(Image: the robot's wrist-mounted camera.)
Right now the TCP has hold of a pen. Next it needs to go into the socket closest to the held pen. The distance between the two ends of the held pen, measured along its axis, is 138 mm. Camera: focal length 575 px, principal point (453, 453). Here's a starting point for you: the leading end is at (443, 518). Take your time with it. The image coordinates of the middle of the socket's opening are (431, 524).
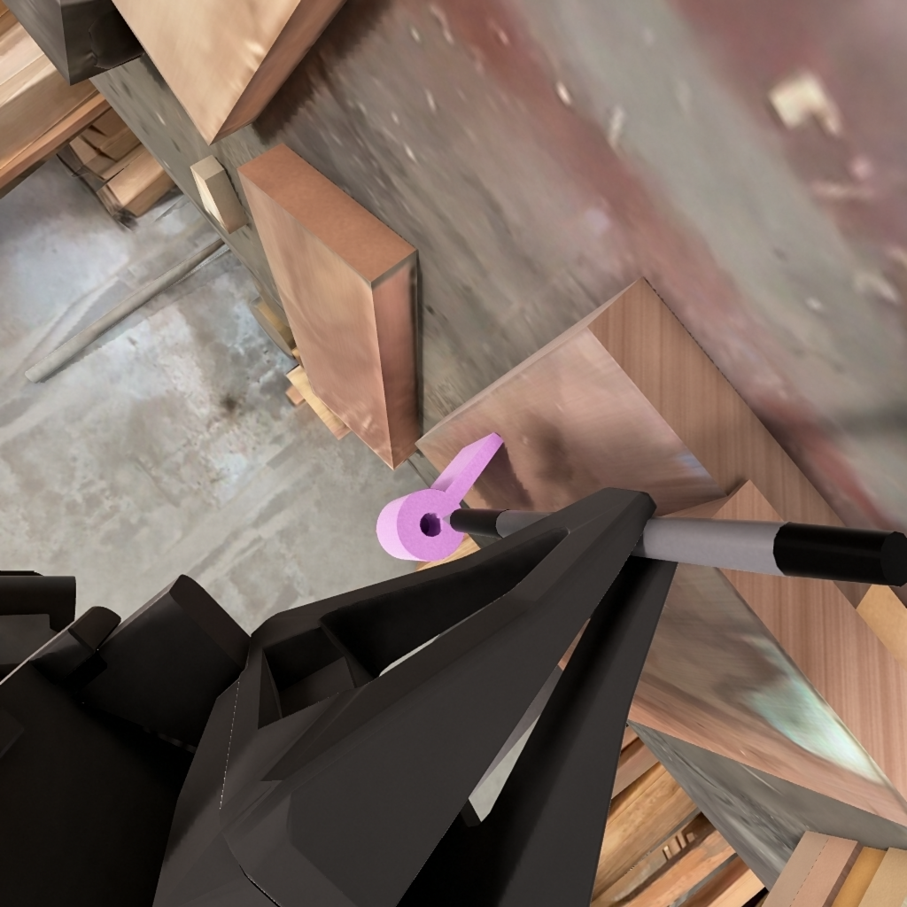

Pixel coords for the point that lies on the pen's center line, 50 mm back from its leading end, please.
(517, 525)
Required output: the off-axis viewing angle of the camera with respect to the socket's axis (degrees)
16 degrees
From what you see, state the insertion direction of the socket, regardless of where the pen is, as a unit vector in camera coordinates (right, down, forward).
[-0.30, 0.15, 0.94]
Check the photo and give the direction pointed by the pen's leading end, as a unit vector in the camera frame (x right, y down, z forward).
[-0.39, 0.07, 0.92]
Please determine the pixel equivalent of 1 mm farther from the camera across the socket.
2.6
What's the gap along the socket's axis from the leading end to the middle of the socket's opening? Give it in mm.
19 mm
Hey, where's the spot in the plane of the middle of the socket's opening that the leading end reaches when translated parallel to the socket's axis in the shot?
(428, 521)
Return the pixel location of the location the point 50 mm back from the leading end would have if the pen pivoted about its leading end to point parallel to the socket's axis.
(500, 509)
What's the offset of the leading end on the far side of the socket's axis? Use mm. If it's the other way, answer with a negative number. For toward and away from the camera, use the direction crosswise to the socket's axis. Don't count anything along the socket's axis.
-1
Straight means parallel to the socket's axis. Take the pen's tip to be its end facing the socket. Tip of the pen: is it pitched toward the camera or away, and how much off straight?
Toward, 5°
